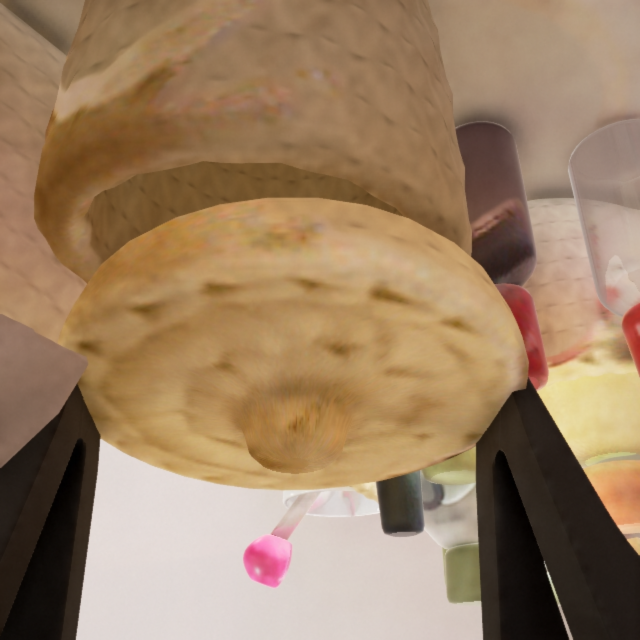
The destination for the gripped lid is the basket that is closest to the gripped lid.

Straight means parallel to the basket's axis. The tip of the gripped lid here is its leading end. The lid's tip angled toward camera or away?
away

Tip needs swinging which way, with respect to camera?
Toward the camera.
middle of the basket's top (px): [265, 271]
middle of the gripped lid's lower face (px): [295, 336]
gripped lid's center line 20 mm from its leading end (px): [295, 439]
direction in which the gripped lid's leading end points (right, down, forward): [-0.02, -0.82, 0.57]
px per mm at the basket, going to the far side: 2.9
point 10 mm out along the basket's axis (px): [263, 318]
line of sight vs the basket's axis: 57 degrees
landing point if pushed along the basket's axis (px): [296, 272]
